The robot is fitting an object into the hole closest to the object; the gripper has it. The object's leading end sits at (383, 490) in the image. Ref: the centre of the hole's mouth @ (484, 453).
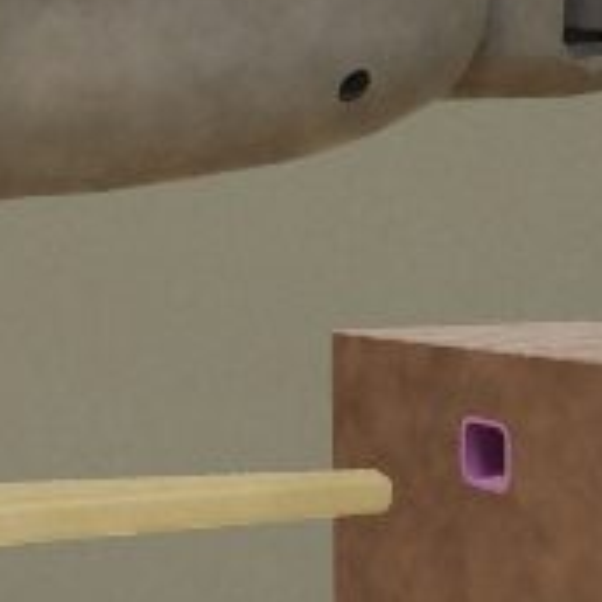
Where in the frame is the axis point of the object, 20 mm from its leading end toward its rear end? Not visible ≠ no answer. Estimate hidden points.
(101, 507)
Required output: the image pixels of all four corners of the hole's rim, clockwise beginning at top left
(464, 420), (505, 429), (505, 489), (464, 477)
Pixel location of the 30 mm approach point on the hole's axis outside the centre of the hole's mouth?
(49, 486)
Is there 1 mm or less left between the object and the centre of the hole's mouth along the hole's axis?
No
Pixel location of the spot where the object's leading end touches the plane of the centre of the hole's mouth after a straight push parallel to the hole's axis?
(457, 484)
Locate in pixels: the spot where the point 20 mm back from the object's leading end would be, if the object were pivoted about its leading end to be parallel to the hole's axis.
(101, 514)
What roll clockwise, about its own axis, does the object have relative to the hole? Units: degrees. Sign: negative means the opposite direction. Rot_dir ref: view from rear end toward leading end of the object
7
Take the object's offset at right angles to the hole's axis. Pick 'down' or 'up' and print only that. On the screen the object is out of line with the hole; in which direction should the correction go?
up
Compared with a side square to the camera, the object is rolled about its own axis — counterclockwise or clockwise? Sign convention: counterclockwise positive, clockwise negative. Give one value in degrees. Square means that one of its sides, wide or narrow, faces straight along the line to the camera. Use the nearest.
-17
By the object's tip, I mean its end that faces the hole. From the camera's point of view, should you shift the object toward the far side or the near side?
The near side
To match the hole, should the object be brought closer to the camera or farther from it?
Closer
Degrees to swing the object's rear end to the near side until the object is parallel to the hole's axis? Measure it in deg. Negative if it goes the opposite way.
0
